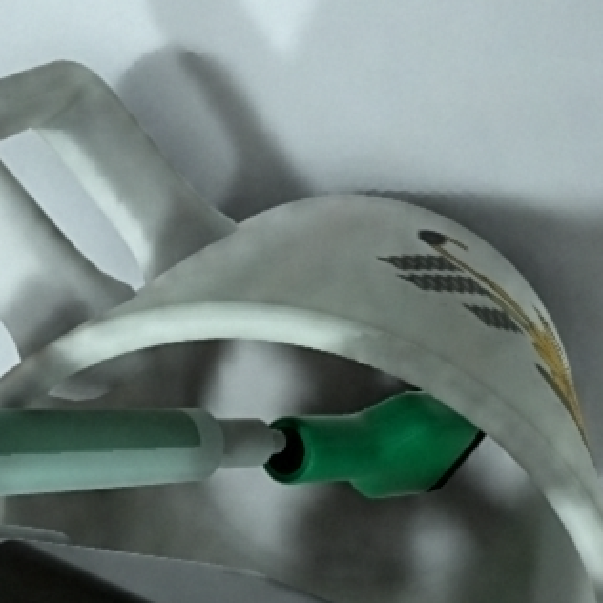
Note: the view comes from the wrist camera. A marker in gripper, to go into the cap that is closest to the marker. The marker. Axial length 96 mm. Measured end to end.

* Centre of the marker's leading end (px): (289,441)
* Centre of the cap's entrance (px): (285,450)
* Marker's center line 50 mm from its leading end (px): (44,449)
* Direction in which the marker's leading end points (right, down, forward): [0.57, 0.03, 0.82]
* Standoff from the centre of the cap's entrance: 1 mm
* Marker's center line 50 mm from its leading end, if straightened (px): (42,453)
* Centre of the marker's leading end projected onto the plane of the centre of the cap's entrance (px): (292,440)
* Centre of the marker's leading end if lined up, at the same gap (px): (282,450)
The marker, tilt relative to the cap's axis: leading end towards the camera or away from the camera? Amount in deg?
0°
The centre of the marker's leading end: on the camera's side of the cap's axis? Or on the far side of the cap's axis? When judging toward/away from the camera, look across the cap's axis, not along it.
Camera's side
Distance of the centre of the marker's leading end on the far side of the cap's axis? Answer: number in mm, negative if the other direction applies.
-1
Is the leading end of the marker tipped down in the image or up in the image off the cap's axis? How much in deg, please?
Down, 1°
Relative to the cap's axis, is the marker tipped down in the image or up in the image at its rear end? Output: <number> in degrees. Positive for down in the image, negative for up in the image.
-1
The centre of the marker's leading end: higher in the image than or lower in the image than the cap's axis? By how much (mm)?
Higher, 1 mm
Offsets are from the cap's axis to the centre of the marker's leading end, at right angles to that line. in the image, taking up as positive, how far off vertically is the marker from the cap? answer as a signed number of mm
+1 mm
